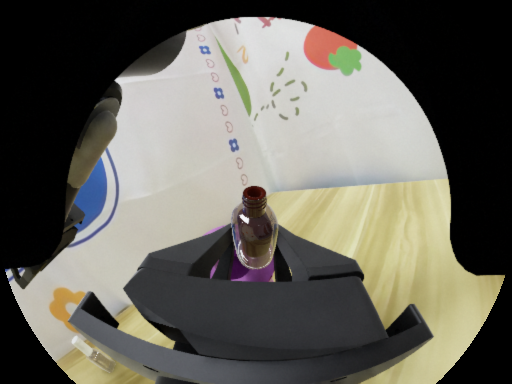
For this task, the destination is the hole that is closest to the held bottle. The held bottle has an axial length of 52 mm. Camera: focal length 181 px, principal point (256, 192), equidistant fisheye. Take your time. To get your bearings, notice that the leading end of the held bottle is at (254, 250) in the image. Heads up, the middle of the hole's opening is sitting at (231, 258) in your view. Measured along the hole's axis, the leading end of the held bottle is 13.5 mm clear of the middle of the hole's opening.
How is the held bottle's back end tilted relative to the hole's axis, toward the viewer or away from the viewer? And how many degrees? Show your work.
Leading end at (254, 250)
50 mm back along its center line: (254, 196)
If it were straight, that would be at (254, 201)
The difference has a component of 5.9 px away from the viewer
At about 1.4 px/mm, that's 5.9 / 1.4 = 4.2 mm
Its back end leans asin(4.2 / 50) = 5° that way, so its leading end points toward the viewer
Answer: away, 5°

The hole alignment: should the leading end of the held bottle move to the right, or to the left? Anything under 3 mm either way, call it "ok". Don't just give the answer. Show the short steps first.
Leading end at (254, 250), hole at (231, 258)
Gap along the axis ≈ 13.5 mm
Pushed straight in, it lands at (253, 259)
Its miss has a component of 22.2 px to the right
Scale that way ≈ 1.29 px/mm
Offset = 22.2 / 1.29 = 17.2 mm
Answer: left

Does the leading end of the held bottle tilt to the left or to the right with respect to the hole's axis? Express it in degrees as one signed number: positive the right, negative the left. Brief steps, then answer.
Leading end at (254, 250)
50 mm back along its center line: (254, 196)
If it were straight, that would be at (254, 201)
The difference has a component of 1.2 px to the right
At about 1.96 px/mm, that's 1.2 / 1.96 = 0.6 mm
Its back end leans asin(0.6 / 50) = 1° that way, so its leading end points to the left
Answer: -1
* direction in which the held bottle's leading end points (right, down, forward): [-0.01, 0.79, 0.61]
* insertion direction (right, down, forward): [-0.01, 0.74, 0.67]
